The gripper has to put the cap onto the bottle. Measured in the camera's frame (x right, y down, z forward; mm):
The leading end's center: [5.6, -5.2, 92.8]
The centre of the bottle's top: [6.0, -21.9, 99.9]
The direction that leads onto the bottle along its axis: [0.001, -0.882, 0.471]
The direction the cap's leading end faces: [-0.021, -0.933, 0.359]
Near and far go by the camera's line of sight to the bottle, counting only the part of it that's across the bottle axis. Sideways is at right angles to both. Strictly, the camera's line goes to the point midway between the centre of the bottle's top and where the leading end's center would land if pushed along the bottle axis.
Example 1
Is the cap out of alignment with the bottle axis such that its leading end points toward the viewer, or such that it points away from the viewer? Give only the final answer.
toward
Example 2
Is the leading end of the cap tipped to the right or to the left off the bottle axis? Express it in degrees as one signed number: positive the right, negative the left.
-1
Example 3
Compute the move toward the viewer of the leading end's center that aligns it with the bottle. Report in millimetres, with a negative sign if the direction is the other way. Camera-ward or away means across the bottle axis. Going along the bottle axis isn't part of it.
2
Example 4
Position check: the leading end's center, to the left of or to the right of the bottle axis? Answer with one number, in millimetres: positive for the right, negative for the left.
0
